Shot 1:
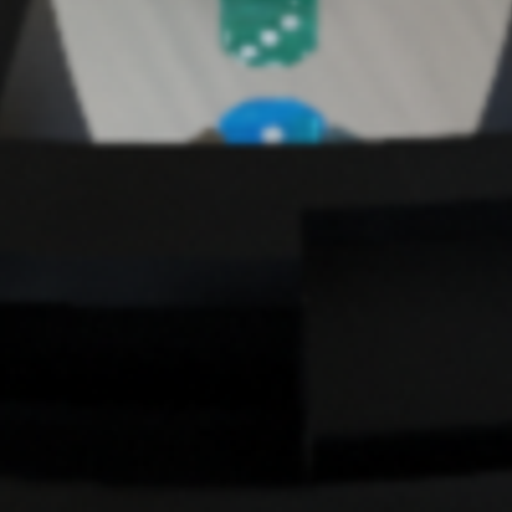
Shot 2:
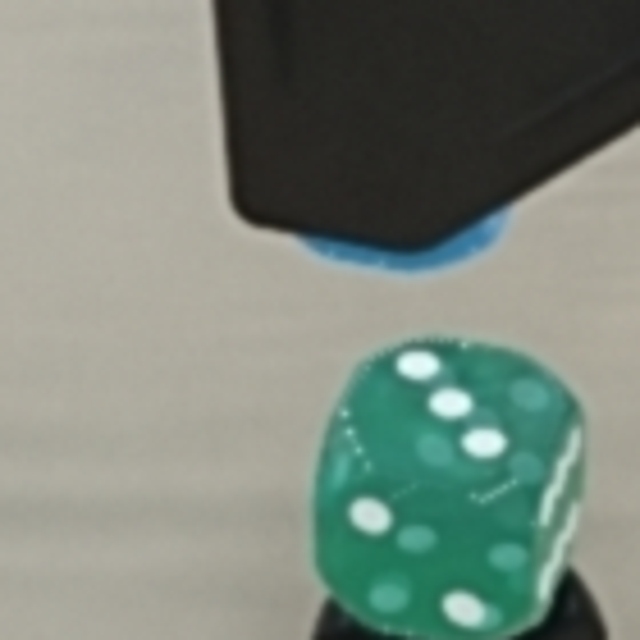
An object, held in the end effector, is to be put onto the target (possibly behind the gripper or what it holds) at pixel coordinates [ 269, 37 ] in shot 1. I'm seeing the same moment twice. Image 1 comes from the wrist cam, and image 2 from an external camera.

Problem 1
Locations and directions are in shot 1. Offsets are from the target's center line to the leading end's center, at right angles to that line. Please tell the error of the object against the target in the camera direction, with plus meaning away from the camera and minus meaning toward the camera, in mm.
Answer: +3.4 mm

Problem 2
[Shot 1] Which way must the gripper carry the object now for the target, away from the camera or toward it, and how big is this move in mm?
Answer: Toward the camera, 3.4 mm.

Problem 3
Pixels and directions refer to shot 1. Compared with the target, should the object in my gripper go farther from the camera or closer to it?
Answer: It should go closer to the camera.
